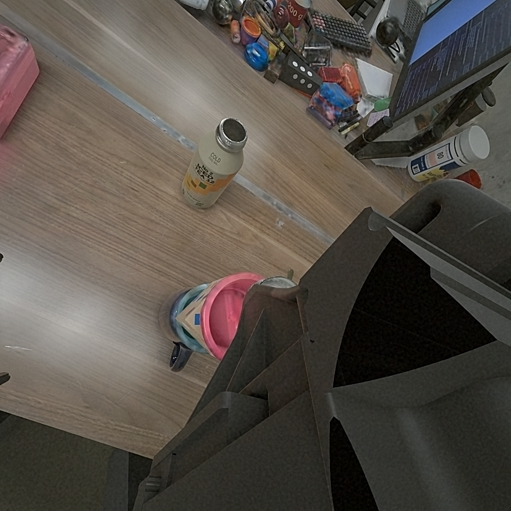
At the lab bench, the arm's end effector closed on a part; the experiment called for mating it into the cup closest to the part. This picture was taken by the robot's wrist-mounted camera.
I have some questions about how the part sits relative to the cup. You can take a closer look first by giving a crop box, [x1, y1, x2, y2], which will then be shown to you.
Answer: [180, 230, 340, 390]
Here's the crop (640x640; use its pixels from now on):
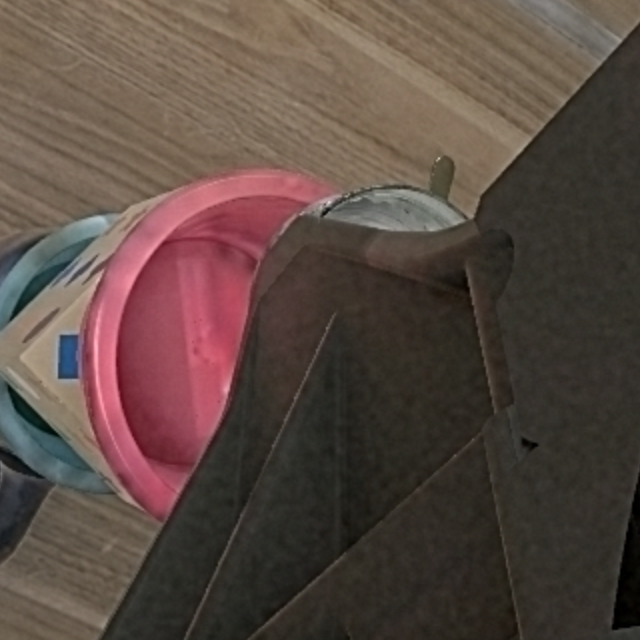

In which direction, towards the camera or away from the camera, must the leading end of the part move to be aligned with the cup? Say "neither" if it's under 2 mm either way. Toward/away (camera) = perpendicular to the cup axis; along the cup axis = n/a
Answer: away

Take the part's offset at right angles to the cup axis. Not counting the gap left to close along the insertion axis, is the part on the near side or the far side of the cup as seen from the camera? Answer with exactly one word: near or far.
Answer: near

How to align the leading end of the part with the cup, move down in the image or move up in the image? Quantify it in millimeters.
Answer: 7.1 mm down

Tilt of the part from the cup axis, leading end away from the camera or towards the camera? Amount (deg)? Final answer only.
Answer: 1° away

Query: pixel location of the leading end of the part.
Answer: (353,312)

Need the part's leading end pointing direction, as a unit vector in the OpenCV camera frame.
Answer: [-0.41, 0.16, 0.90]

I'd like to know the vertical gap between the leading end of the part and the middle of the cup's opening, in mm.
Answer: 38.4

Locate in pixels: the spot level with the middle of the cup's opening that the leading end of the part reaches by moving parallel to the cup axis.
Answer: (258,315)
